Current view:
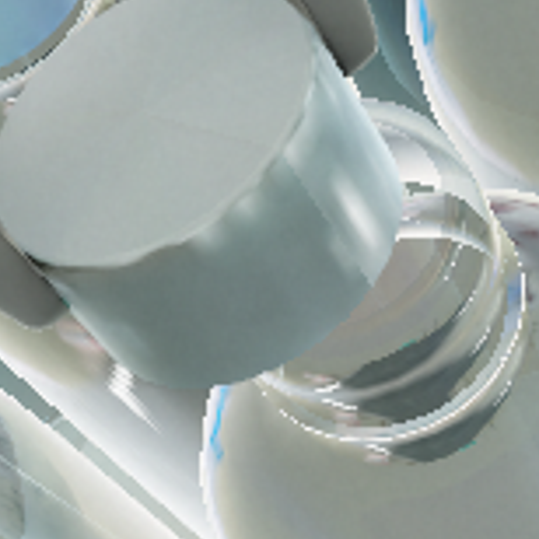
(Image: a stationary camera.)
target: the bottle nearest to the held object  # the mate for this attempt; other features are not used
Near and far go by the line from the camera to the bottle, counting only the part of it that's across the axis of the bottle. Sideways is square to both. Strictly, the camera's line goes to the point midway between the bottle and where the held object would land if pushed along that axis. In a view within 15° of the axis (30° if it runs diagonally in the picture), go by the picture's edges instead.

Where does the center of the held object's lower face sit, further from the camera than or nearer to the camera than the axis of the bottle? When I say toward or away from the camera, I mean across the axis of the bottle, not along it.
nearer

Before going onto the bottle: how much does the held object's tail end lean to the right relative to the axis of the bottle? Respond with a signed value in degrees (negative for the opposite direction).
-1

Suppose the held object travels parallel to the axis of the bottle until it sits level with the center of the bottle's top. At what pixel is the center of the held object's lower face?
(263, 275)

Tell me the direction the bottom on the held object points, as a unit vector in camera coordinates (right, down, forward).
[0.52, 0.50, 0.69]

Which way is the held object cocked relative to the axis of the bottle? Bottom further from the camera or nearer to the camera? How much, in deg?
nearer, 12 deg

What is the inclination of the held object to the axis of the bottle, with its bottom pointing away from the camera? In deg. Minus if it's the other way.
-12

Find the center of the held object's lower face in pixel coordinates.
(239, 243)

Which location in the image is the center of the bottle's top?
(326, 222)

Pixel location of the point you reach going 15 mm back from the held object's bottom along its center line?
(153, 128)

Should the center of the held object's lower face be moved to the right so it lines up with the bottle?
yes

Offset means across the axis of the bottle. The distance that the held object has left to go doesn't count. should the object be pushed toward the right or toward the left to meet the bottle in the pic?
toward the right

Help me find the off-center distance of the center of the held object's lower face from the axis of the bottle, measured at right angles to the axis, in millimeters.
6.9 mm
